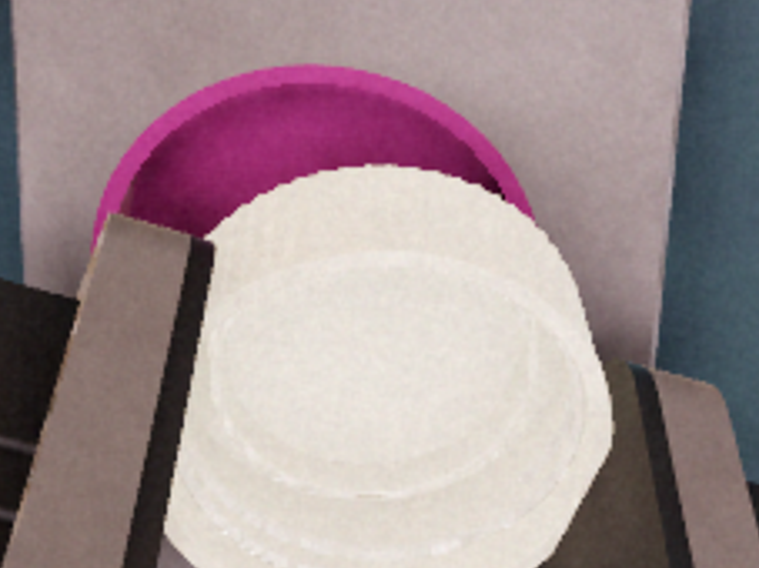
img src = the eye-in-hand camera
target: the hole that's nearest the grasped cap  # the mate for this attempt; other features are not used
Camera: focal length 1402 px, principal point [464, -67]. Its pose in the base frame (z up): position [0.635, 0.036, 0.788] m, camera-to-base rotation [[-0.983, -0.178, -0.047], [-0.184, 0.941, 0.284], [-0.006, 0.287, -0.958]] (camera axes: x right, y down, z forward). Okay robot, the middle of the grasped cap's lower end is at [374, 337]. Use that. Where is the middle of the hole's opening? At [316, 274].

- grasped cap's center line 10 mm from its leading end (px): [377, 440]
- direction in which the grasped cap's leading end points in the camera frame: [-0.08, -0.39, 0.92]
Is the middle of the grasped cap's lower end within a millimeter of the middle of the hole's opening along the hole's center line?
no
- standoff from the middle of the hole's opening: 0.0073 m
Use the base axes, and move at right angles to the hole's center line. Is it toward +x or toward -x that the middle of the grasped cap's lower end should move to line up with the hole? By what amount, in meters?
0.0048 m +x
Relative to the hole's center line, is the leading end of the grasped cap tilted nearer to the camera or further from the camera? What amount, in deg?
5.2° nearer
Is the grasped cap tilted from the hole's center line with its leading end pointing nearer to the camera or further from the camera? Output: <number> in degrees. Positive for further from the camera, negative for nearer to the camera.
-5.2
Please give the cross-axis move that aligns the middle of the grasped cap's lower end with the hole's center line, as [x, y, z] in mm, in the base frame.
[4.8, 0.3, 0.0]
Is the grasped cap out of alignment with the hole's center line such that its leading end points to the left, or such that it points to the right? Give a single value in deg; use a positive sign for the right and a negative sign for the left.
-6.0
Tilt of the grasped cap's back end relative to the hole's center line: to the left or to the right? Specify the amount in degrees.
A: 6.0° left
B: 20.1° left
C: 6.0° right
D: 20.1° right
C
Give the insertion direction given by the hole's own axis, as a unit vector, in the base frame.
[0.00, 0.00, -1.00]
